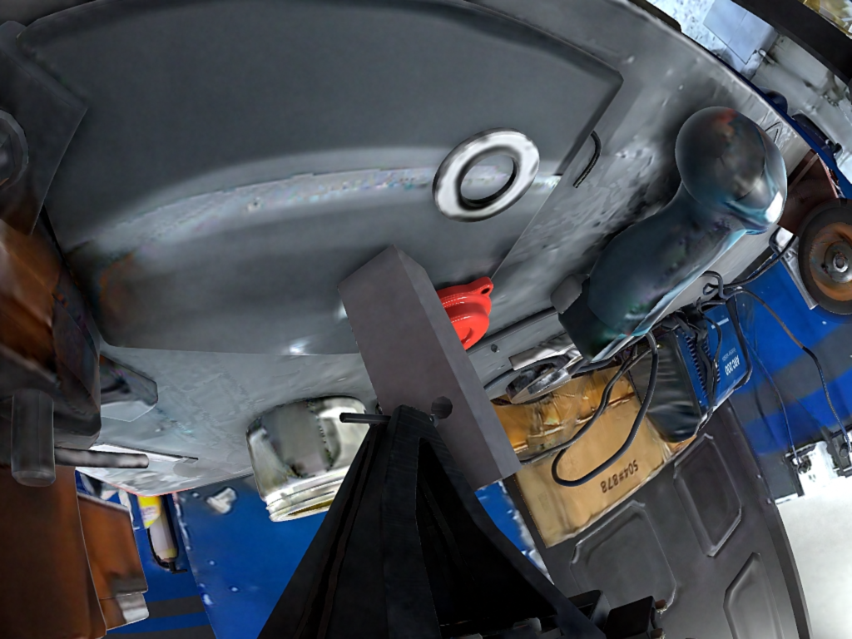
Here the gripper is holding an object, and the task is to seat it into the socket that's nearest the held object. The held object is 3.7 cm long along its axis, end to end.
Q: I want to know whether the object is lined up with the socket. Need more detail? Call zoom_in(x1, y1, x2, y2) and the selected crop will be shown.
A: zoom_in(350, 380, 460, 490)
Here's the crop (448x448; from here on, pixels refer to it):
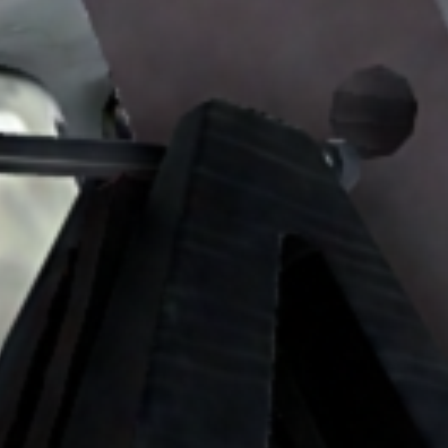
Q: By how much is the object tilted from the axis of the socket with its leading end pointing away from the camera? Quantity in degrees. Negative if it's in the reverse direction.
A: -12.1
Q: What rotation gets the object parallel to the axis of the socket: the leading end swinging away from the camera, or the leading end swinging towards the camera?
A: away
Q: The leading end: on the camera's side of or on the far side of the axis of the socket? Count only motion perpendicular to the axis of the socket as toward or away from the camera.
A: far side
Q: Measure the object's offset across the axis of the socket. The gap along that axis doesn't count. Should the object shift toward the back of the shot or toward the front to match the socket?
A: Toward the front
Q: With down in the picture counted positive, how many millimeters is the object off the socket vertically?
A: 4.4 mm
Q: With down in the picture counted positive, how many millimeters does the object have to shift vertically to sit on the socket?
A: -4.4 mm
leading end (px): x=341, y=167
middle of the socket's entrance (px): x=373, y=112
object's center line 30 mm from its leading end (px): x=50, y=156
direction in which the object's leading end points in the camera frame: [0.62, 0.22, 0.75]
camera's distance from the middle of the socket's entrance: 12.2 cm
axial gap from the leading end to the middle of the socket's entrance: 2.4 mm
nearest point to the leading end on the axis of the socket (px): x=360, y=111
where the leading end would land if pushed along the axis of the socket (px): x=354, y=167
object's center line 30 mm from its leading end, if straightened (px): x=129, y=158
